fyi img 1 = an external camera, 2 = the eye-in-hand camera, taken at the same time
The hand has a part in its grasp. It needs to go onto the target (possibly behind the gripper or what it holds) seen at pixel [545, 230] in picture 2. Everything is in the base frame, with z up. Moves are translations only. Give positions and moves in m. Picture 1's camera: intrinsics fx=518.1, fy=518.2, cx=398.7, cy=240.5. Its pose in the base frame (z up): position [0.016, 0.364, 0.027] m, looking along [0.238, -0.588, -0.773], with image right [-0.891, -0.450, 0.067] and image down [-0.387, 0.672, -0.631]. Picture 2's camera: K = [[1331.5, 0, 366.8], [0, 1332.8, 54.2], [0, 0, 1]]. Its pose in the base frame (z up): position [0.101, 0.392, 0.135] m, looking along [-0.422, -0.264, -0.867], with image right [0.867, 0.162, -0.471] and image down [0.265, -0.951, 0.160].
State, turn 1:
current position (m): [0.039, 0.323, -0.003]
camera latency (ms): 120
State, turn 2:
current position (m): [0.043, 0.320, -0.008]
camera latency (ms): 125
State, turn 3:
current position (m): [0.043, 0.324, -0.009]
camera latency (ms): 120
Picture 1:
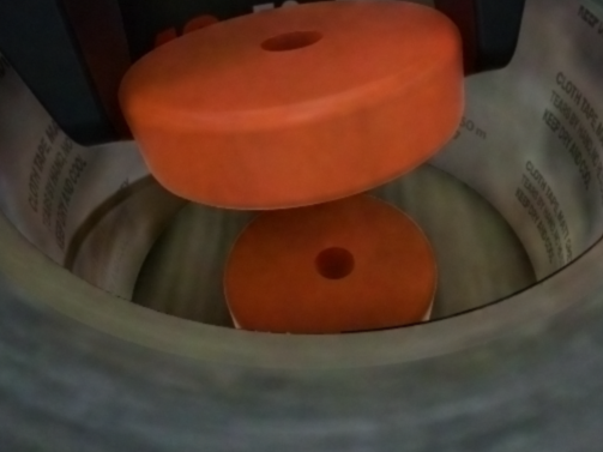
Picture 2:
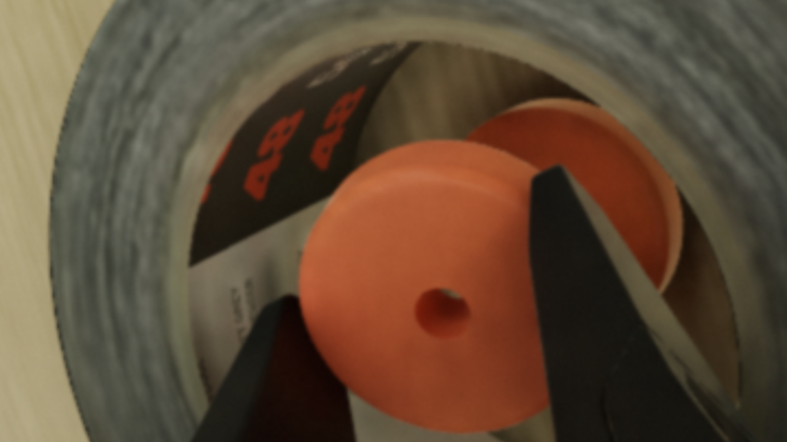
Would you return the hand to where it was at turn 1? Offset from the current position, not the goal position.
[-0.004, -0.001, 0.006]
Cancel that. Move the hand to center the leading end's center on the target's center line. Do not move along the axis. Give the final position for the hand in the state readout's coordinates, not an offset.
[0.044, 0.320, -0.009]
